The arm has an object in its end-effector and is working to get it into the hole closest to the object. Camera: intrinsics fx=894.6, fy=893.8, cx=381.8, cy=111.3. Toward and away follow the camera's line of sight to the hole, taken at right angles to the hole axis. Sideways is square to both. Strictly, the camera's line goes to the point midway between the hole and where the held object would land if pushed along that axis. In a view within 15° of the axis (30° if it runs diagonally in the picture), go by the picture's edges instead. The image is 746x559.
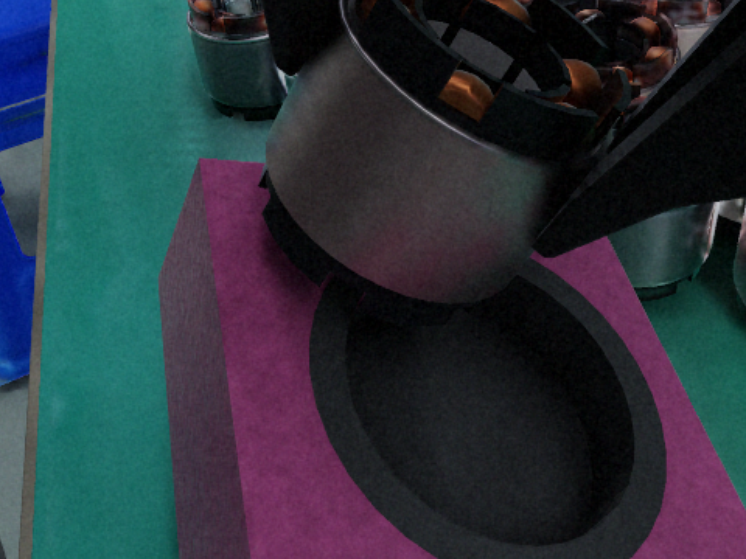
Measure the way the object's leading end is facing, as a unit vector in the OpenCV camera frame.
[-0.44, 0.75, 0.49]
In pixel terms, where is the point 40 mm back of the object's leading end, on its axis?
[502, 26]
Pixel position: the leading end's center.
[376, 224]
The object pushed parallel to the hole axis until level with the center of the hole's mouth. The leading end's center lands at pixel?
[362, 250]
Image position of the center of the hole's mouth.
[493, 383]
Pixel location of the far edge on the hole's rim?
[543, 290]
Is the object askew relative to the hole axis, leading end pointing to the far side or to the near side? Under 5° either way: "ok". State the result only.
near side
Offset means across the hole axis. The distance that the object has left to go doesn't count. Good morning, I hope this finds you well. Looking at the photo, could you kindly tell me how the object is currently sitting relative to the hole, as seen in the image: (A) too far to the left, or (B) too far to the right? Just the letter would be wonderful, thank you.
A
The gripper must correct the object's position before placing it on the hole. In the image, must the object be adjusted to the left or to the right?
To the right
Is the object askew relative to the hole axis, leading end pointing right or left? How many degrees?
left, 1°
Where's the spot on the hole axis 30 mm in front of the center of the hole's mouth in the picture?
[590, 266]
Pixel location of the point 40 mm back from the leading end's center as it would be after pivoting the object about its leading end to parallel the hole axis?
[481, 36]
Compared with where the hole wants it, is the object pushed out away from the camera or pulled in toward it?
Pushed out
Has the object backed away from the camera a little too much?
Yes
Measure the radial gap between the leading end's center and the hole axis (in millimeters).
29.8 mm
